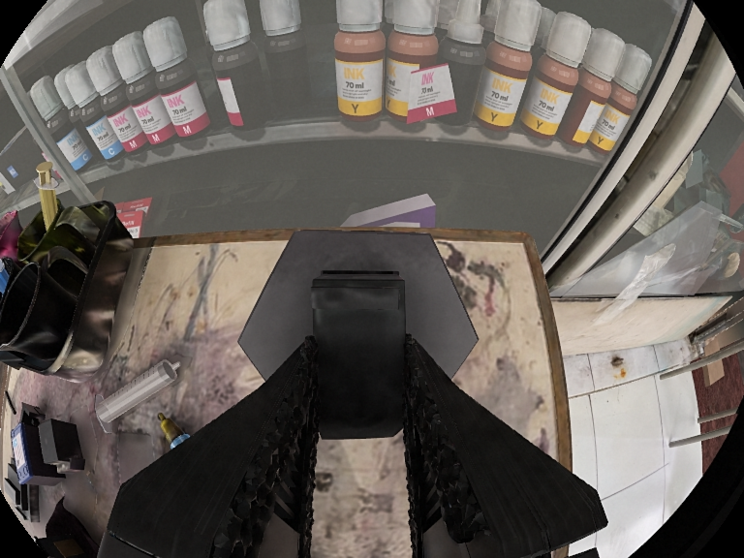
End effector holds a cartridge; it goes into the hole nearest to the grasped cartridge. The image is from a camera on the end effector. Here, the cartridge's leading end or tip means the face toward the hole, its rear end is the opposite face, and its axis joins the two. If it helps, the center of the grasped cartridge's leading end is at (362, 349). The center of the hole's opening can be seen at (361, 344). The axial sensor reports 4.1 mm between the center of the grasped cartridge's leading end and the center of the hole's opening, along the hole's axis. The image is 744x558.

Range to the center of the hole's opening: 11.6 cm
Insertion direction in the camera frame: [-0.10, -0.18, 0.98]
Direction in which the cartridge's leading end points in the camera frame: [-0.01, -0.09, 1.00]
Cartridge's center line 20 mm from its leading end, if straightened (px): (366, 374)
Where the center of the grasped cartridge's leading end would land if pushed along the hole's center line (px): (361, 344)
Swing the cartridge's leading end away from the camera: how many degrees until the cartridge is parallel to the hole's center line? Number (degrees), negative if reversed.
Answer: -6
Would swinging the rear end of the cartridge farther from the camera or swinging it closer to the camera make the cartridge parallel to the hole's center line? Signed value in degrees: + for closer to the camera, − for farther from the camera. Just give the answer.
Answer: -6
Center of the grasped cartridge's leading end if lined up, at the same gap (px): (362, 349)
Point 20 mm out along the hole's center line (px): (365, 368)
